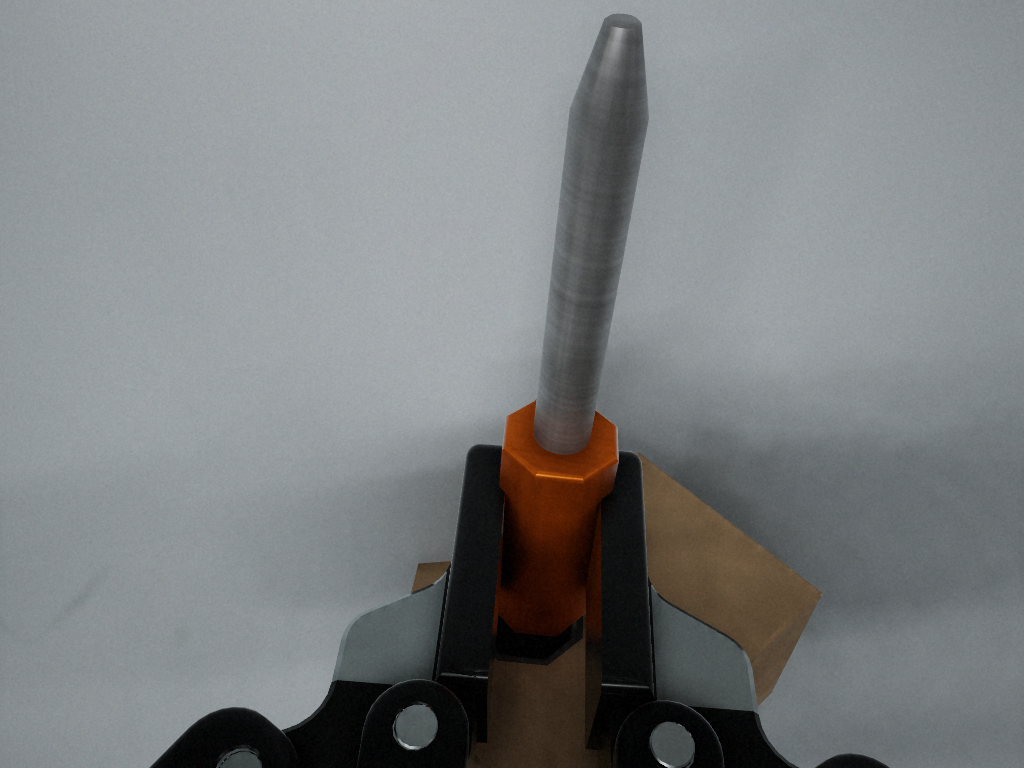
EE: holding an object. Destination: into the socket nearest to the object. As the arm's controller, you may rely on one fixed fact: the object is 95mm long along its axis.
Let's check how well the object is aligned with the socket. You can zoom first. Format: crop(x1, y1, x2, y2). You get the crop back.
crop(340, 290, 770, 720)
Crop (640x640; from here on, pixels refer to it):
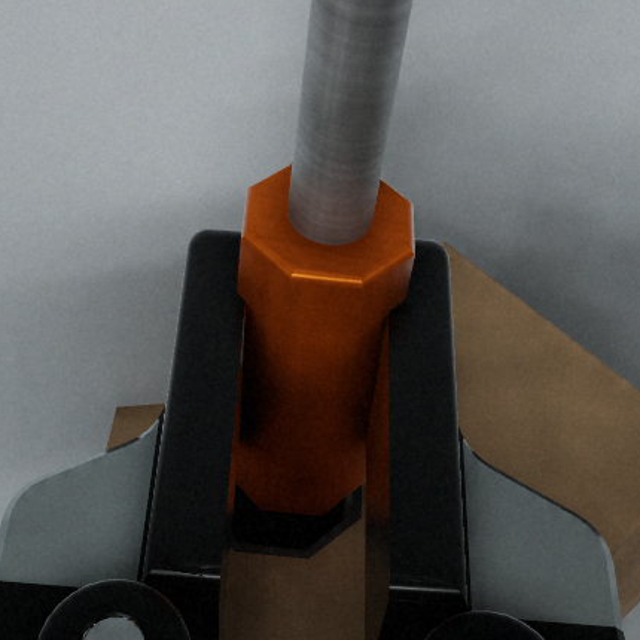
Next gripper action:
Tilt the object's back end 2° away from the camera, pivoting on its leading end. Shift the object 0.0016 m left and 0.0019 m towards the camera. Then guide it straight in.
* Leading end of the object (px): (294, 455)
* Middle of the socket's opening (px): (277, 478)
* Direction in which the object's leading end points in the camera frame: [-0.06, 0.74, 0.67]
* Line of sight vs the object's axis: 33°
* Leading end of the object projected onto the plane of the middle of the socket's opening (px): (292, 466)
